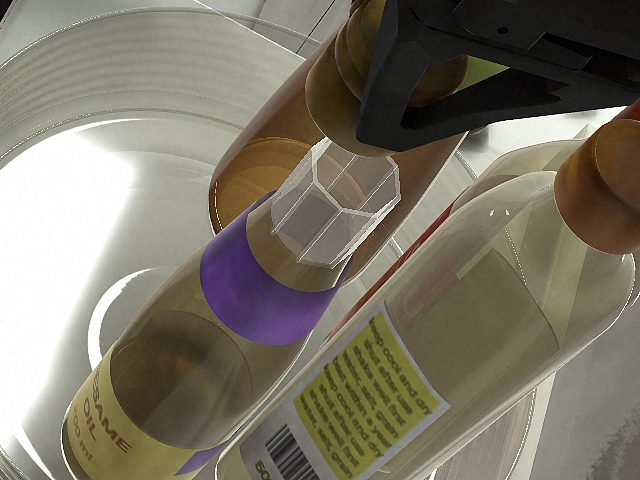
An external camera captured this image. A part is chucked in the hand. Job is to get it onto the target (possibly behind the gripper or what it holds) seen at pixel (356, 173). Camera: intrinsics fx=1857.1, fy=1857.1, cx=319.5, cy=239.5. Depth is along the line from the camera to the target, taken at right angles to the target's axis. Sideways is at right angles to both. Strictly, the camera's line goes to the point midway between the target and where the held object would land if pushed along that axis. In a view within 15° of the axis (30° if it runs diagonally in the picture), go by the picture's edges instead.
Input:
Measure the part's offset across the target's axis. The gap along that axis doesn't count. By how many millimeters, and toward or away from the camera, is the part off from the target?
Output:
13 mm away from the camera.
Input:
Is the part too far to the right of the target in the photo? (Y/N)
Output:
N
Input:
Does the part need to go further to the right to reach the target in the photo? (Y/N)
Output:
Y
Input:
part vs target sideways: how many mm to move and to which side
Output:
11 mm, right
